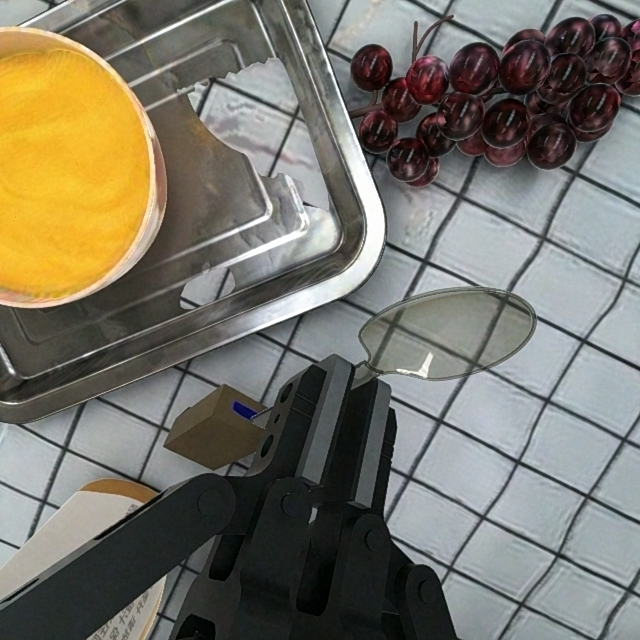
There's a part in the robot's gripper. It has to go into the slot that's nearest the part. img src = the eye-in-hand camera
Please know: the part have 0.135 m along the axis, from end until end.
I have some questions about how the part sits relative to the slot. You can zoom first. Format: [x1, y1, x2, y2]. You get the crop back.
[180, 390, 280, 490]
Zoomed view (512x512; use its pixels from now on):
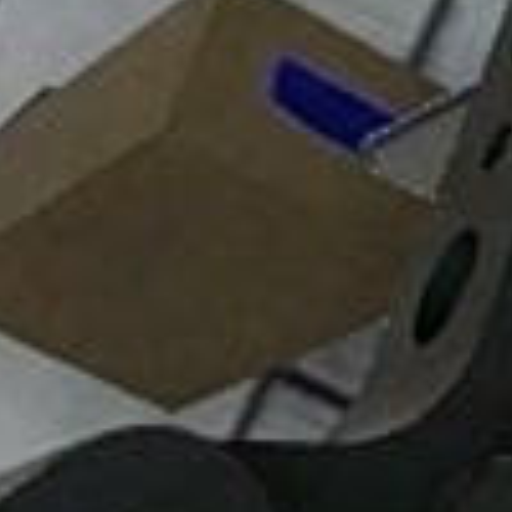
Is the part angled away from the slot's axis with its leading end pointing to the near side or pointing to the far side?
far side
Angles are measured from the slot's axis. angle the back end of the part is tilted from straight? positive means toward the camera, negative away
+9.0°
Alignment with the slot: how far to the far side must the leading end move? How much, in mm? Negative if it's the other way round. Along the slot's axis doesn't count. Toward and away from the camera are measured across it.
2.6
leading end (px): x=398, y=180
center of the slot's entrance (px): x=339, y=115
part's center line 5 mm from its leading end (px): x=421, y=168
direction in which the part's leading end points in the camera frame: [-0.49, 0.38, 0.78]
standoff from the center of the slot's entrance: 7.3 mm
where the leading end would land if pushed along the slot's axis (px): x=355, y=203
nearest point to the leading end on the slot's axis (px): x=381, y=91
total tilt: 9.0 degrees
